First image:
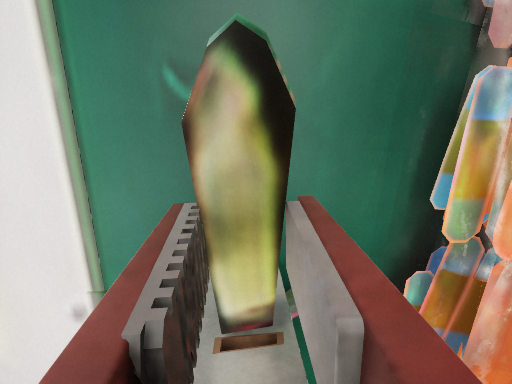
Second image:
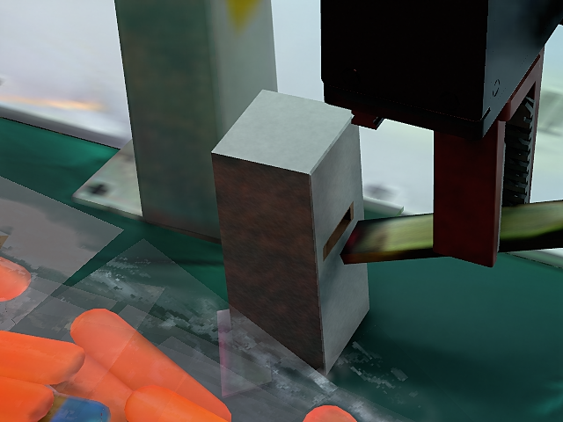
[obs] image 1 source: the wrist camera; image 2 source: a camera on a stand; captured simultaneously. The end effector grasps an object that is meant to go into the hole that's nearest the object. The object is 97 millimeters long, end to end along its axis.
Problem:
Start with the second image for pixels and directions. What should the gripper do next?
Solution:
Swing the object's rear end 16 degrees down in the image and 14 degrees away from the camera, pivoting on its leading end. Move the object 3 mm up in the image and 3 mm toward the camera. Then slide it straight in.
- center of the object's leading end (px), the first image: (247, 325)
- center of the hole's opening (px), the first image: (249, 342)
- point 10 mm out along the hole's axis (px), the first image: (247, 319)
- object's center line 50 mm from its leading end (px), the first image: (241, 230)
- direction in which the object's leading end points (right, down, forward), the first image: [0.01, 0.74, 0.67]
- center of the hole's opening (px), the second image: (338, 230)
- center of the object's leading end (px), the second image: (349, 242)
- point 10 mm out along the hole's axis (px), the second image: (367, 237)
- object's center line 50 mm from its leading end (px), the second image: (486, 228)
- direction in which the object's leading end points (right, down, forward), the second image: [-0.82, 0.09, 0.57]
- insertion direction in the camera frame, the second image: [-0.90, -0.21, 0.38]
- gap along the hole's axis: 4 mm
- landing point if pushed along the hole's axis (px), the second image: (339, 240)
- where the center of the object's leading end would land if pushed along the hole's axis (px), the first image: (248, 333)
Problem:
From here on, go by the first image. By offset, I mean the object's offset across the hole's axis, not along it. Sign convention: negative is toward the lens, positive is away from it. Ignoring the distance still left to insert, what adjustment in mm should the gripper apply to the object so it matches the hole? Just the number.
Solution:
-4
